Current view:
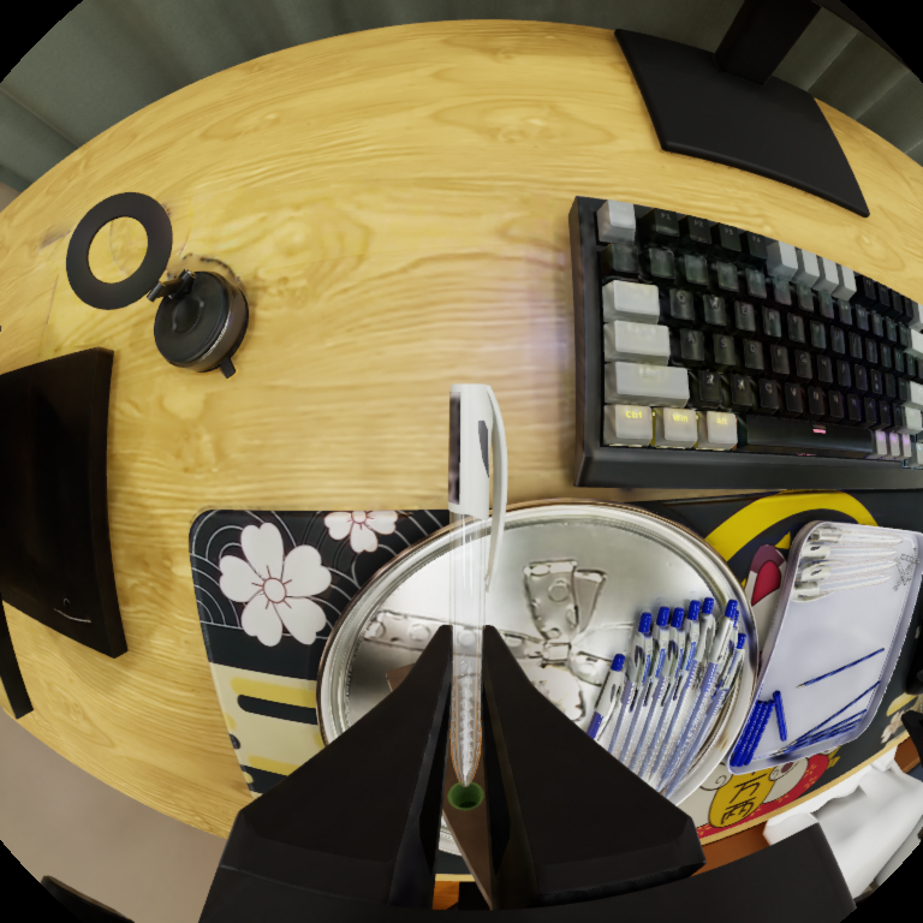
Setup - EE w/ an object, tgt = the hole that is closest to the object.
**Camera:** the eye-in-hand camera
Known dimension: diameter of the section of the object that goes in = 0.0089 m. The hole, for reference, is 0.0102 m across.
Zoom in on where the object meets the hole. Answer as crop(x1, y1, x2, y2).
crop(410, 710, 540, 840)
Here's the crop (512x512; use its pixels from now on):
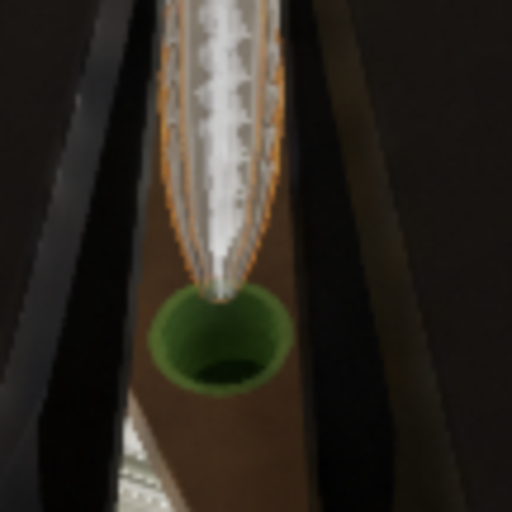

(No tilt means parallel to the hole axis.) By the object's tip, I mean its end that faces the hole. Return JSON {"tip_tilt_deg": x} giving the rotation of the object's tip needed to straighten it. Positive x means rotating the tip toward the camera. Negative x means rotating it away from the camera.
{"tip_tilt_deg": -8}

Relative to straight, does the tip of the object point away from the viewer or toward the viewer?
toward

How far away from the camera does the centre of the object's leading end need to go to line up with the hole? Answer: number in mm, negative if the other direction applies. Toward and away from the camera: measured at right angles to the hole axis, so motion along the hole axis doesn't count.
-4.7

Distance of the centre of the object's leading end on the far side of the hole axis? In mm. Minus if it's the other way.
+4.7

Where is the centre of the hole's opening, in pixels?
(221, 336)

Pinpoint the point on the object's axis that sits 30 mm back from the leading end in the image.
(222, 77)

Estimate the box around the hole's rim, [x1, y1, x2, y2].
[161, 288, 281, 385]

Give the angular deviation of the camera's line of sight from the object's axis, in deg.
35 degrees

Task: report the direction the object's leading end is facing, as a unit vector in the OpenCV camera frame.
[0.00, 0.98, 0.18]

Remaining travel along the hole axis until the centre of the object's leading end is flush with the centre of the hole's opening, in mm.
0.5 mm

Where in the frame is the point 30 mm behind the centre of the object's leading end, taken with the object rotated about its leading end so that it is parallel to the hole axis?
(185, 123)

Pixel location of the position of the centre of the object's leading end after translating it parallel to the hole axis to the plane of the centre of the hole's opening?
(219, 291)
